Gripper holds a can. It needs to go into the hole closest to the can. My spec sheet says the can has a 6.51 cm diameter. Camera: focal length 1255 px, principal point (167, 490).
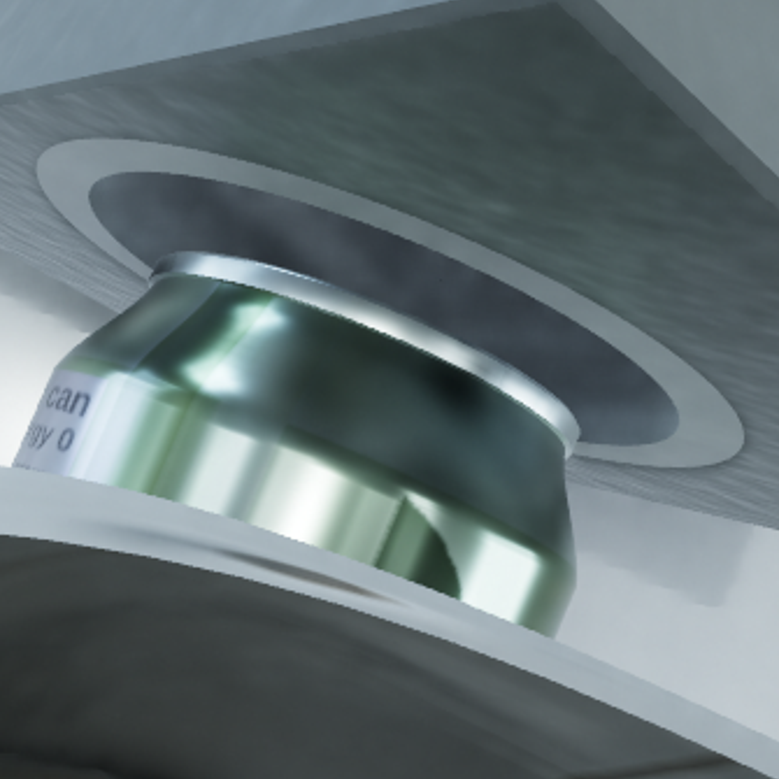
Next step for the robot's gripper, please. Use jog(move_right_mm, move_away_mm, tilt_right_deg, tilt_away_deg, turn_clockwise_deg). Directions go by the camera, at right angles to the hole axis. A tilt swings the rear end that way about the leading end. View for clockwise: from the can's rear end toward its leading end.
jog(-0.5, -4.4, 0, 0, 0)
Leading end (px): (362, 351)
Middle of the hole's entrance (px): (370, 322)
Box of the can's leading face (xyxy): [157, 249, 580, 440]
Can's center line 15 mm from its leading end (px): (312, 466)
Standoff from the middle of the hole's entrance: 3 mm
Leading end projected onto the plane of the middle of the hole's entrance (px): (370, 331)
